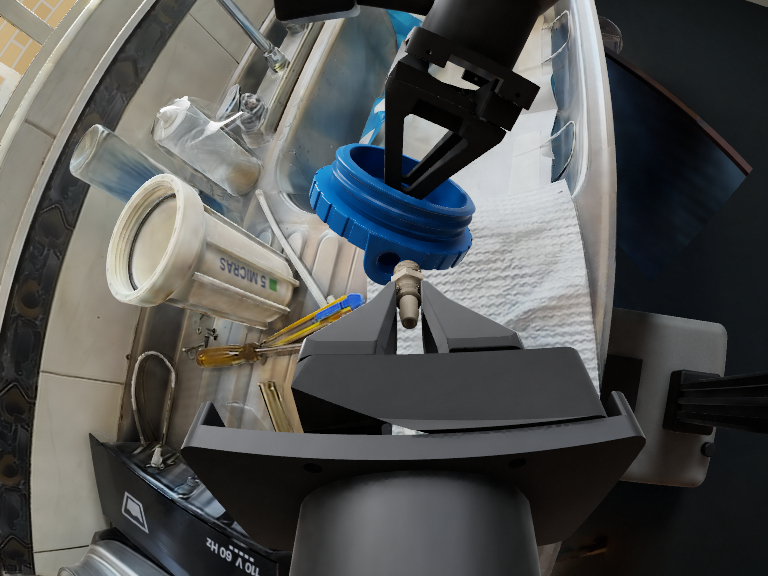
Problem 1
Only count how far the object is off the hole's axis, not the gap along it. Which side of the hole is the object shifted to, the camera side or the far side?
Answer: The camera side, 6.7 mm.
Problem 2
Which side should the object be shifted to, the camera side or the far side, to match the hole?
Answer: The far side, 6.7 mm.
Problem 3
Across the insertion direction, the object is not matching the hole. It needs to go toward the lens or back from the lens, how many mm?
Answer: Back from the lens, 6.7 mm.
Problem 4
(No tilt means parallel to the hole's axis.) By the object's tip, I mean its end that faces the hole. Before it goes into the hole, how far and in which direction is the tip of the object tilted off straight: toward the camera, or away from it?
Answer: 7.5° away from the camera
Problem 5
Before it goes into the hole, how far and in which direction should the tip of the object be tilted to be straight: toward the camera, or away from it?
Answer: 7.5° toward the camera
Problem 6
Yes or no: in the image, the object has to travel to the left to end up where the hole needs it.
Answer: Yes
